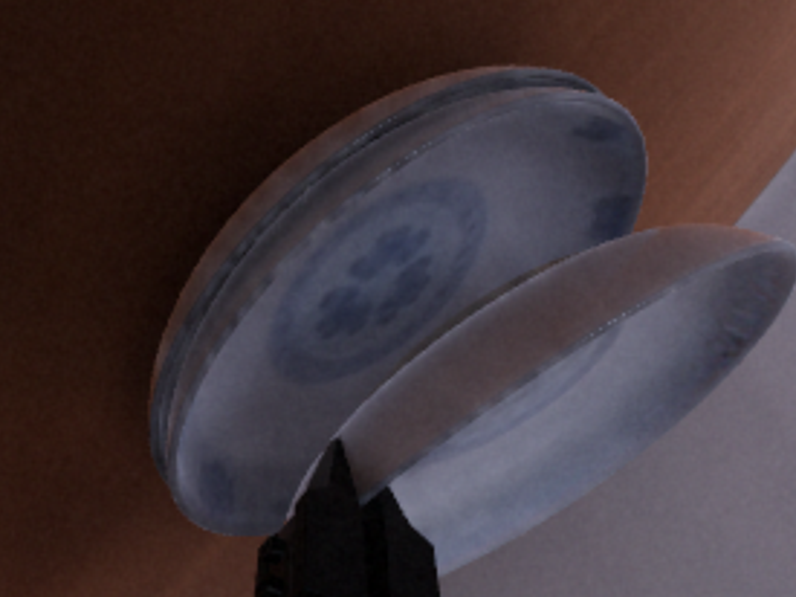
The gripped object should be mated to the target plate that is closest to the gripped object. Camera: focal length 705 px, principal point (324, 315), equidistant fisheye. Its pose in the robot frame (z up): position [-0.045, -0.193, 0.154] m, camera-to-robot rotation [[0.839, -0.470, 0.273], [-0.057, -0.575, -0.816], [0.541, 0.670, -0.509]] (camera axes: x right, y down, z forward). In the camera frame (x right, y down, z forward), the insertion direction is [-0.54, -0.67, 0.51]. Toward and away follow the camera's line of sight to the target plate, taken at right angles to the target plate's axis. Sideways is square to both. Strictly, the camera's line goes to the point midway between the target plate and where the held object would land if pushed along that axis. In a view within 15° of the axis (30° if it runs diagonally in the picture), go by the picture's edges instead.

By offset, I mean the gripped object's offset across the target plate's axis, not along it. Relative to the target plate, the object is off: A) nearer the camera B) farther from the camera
B
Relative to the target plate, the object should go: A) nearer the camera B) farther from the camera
A
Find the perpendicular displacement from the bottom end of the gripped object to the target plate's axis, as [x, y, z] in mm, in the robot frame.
[-14.5, 5.9, 0.0]
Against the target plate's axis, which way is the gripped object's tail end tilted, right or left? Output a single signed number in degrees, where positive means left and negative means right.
8
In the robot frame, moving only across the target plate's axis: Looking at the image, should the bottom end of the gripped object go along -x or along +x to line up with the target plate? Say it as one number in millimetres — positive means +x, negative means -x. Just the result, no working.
-14.5
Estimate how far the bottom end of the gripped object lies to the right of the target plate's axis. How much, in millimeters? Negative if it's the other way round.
10.5
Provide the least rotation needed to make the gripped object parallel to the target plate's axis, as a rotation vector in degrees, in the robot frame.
[-2, 7, 0]
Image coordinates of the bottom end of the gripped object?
(499, 372)
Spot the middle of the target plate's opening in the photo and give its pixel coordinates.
(442, 354)
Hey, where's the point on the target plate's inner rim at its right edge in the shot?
(644, 164)
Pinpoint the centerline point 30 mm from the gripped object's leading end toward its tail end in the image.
(546, 442)
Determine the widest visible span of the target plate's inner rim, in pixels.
584 px
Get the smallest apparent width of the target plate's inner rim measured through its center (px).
247 px
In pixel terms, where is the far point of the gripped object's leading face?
(527, 408)
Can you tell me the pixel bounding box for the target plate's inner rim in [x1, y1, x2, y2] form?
[179, 101, 643, 533]
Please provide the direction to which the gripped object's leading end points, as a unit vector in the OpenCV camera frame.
[-0.43, -0.75, 0.51]
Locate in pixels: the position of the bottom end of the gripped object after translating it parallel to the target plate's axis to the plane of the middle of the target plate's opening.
(473, 343)
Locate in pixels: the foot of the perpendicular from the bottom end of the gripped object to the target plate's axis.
(469, 385)
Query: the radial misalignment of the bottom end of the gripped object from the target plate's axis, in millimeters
15.6 mm
